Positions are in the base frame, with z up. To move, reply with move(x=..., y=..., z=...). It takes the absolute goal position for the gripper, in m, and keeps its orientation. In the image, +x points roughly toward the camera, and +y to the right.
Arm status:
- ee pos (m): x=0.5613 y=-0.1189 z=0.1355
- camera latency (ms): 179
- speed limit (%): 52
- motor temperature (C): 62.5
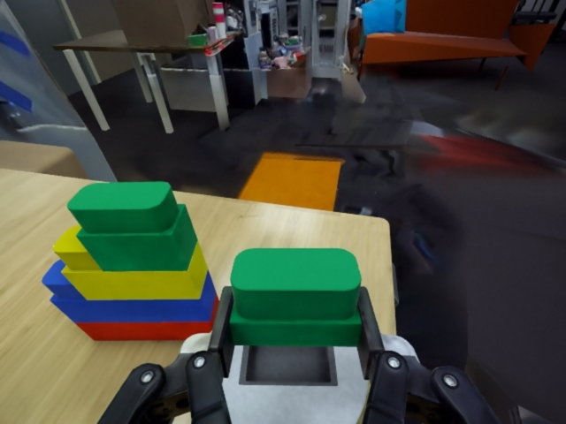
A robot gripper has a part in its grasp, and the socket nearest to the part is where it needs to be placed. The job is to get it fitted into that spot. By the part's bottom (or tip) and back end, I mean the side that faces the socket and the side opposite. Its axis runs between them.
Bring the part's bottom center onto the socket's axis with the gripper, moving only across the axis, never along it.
move(x=0.5471, y=-0.1254, z=0.1355)
